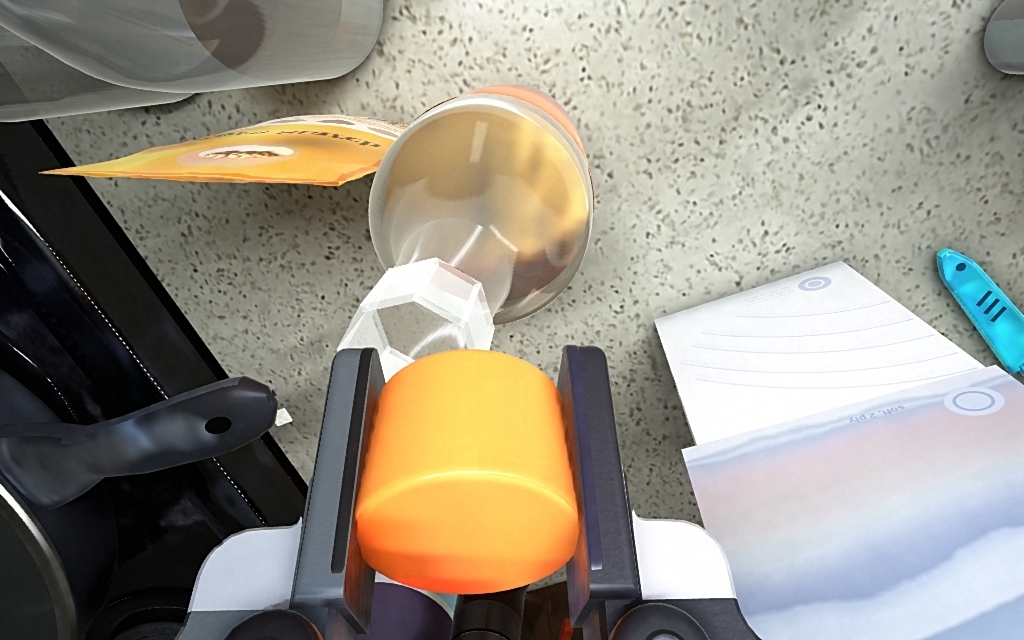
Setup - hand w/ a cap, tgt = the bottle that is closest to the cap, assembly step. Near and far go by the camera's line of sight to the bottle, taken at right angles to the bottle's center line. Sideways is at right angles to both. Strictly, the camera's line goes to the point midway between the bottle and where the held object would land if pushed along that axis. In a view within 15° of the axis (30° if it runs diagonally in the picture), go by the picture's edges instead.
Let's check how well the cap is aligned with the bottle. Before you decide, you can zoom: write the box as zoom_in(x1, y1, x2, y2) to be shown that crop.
zoom_in(210, 120, 730, 640)
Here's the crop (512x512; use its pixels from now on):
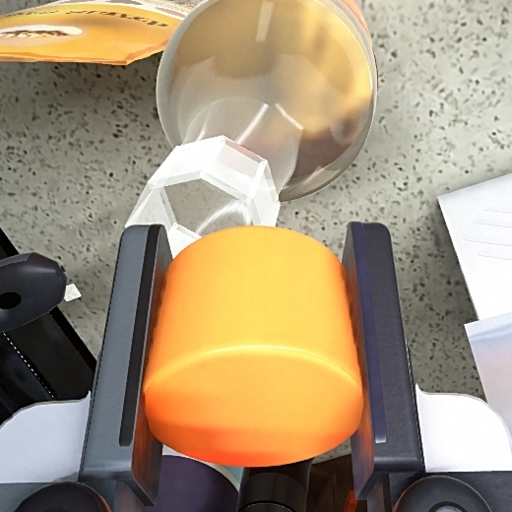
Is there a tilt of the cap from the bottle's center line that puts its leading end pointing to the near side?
yes
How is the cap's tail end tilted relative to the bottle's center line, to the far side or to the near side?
far side
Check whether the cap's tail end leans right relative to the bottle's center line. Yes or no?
yes
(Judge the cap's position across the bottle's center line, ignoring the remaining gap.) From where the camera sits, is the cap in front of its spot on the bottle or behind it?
behind
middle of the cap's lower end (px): (256, 289)
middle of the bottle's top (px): (197, 237)
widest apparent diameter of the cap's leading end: 186 px
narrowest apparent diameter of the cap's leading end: 122 px
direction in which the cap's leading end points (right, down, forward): [-0.04, -0.65, 0.76]
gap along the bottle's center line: 7.8 mm
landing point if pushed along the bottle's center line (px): (263, 265)
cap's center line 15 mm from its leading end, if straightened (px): (242, 346)
